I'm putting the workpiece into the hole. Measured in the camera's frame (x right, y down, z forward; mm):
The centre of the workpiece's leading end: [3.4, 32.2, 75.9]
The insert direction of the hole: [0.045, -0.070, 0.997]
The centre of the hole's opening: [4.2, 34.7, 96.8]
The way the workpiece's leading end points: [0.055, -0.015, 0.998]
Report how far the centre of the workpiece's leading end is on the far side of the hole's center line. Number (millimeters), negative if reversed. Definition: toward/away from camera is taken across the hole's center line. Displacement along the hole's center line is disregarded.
-4.0

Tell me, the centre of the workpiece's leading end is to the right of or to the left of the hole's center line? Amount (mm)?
Right, 0.1 mm

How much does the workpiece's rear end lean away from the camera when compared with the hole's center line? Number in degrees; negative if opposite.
-3

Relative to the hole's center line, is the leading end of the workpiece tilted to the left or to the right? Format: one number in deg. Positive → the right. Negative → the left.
1
